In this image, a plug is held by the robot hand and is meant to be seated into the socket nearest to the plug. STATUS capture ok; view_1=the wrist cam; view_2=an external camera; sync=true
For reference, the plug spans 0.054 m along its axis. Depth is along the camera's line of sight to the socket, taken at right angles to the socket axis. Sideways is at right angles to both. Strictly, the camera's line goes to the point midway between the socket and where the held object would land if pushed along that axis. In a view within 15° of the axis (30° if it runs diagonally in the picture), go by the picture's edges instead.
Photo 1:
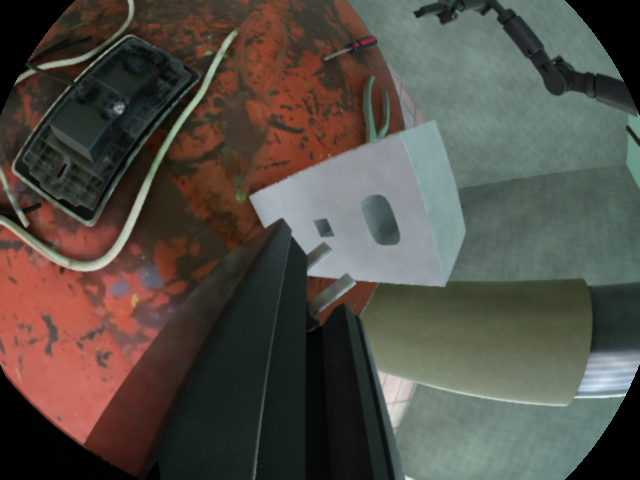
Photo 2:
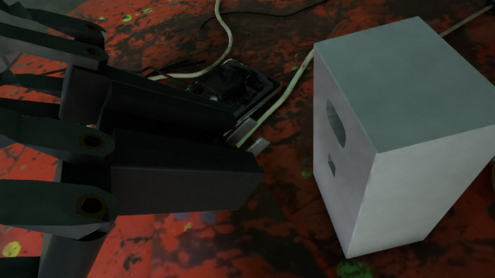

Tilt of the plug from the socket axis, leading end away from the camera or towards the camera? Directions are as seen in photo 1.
towards
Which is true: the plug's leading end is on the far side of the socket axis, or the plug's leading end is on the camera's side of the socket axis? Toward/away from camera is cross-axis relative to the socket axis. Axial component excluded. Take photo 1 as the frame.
camera's side
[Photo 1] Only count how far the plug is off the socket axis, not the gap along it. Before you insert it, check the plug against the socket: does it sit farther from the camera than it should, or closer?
Closer
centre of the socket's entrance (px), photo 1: (380, 221)
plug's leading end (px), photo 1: (340, 262)
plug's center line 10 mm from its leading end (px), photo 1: (313, 283)
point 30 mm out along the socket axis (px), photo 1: (336, 263)
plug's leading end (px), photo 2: (259, 129)
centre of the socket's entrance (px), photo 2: (335, 122)
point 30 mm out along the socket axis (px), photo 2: (268, 139)
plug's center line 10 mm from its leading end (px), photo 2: (243, 144)
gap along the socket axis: 32.9 mm
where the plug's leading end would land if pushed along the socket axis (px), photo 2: (333, 110)
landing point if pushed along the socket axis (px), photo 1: (389, 214)
